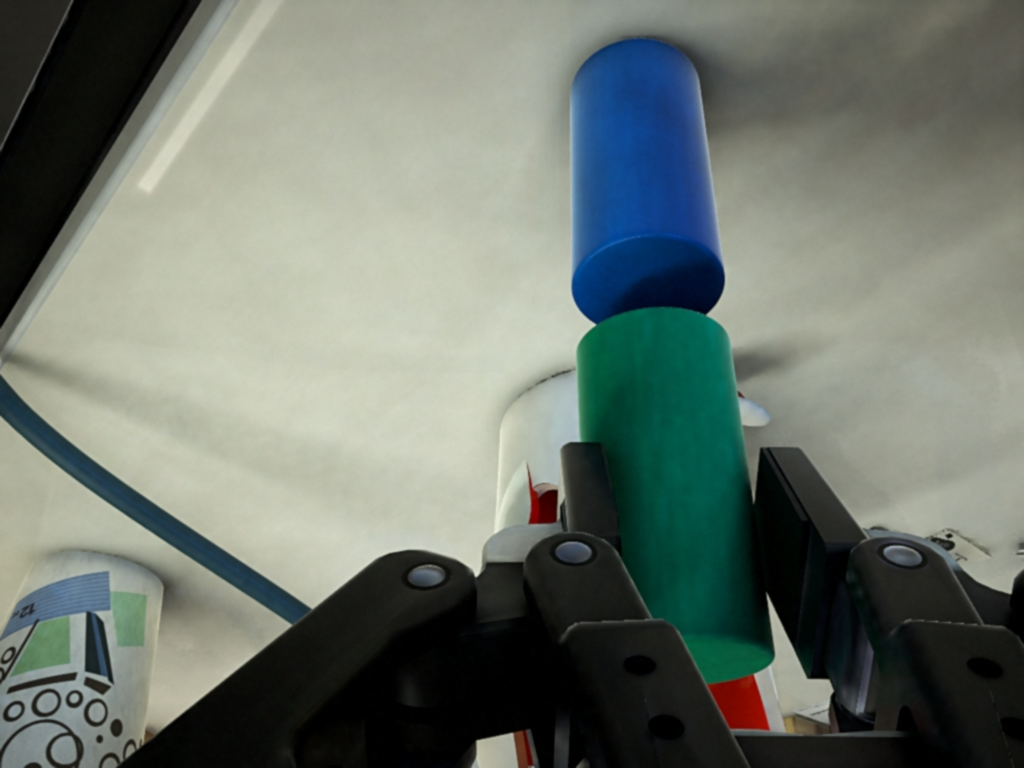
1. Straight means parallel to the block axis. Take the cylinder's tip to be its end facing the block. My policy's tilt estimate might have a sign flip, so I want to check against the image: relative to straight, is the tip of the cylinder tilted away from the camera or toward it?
The tip is tilted toward the camera.

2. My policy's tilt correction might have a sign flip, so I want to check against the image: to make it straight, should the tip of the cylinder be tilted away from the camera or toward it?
The tip should be tilted away from the camera.

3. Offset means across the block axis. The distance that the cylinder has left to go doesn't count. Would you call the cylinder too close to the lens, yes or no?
No
